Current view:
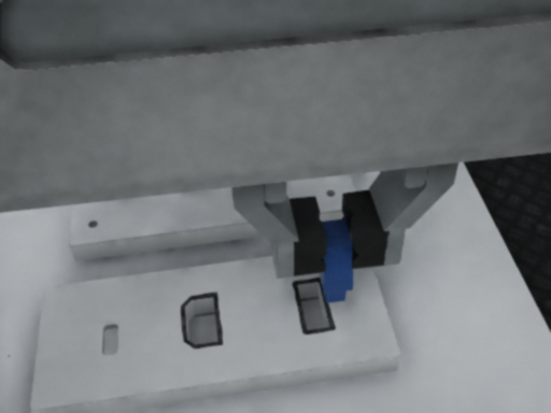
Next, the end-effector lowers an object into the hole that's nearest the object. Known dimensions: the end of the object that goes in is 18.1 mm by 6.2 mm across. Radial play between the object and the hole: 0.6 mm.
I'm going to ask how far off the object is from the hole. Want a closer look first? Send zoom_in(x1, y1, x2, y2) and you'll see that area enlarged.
zoom_in(240, 170, 410, 340)
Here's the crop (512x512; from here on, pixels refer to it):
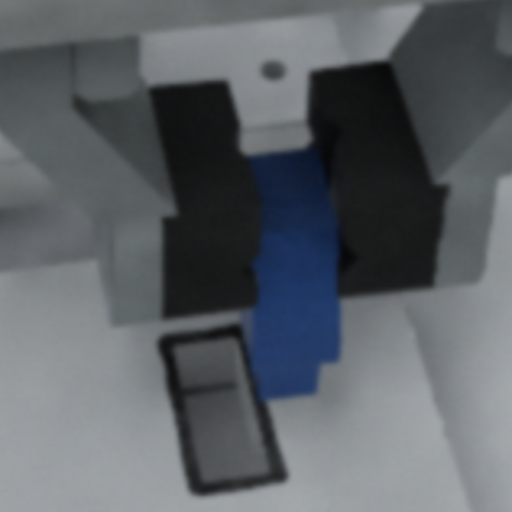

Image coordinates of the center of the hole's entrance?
x=219, y=406

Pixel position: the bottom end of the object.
x=271, y=325

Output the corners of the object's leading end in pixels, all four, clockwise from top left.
x=227, y=258, x=283, y=251, x=316, y=394, x=258, y=402

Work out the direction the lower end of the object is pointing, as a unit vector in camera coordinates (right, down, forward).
[0.01, 0.60, 0.80]

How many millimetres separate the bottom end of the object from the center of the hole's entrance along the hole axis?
9 mm

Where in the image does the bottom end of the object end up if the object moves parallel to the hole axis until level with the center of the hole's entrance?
x=269, y=376

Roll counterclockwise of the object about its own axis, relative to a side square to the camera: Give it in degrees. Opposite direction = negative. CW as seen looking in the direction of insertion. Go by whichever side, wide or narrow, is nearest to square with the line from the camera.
16

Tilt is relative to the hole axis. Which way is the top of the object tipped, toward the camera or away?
toward

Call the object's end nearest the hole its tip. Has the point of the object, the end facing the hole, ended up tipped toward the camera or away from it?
Away from it

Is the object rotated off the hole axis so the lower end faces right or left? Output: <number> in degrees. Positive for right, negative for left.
-2

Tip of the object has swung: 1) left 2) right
1

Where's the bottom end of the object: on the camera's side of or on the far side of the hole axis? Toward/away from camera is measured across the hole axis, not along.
Far side

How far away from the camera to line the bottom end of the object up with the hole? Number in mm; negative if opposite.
-4

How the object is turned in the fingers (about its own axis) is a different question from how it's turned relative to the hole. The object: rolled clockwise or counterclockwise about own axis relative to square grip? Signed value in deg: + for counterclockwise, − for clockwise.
0

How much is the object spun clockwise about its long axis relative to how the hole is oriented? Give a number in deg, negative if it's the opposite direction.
0
